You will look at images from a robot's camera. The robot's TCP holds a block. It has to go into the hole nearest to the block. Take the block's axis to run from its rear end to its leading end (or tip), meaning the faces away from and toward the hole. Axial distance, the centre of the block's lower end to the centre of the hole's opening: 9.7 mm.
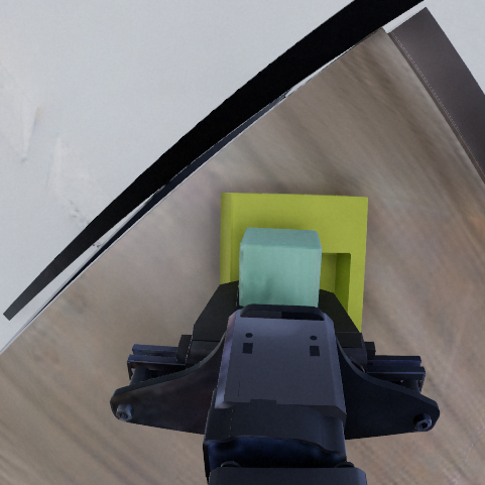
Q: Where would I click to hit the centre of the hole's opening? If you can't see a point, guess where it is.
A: x=314, y=322
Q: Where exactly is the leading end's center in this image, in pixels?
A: x=278, y=299
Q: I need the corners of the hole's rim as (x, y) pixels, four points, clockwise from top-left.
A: x=283, y=252, x=351, y=252, x=343, y=384, x=279, y=390
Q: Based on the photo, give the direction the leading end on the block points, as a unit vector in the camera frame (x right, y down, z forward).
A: [-0.01, -0.29, 0.96]
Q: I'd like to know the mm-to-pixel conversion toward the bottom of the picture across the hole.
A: 2.1
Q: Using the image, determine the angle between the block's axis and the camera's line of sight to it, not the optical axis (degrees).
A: 20 degrees
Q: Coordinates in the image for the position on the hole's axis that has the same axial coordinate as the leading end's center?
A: x=322, y=328
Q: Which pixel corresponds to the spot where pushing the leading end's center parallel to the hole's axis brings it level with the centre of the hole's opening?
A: x=273, y=294
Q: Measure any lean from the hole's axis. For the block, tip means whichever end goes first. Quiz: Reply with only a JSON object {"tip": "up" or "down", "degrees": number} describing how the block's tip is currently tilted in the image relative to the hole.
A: {"tip": "up", "degrees": 6}
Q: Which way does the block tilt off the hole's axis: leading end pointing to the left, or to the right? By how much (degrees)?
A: Right, 15 degrees
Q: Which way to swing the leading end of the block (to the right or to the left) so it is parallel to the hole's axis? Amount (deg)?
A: Left, 15 degrees
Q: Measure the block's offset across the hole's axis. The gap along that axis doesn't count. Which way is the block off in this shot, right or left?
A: It's off to the left.
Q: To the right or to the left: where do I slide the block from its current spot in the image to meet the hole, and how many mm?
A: To the right, 20 mm
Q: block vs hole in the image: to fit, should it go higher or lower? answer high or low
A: low
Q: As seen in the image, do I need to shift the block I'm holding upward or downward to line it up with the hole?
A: downward
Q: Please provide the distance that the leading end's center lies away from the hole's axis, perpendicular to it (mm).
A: 24 mm
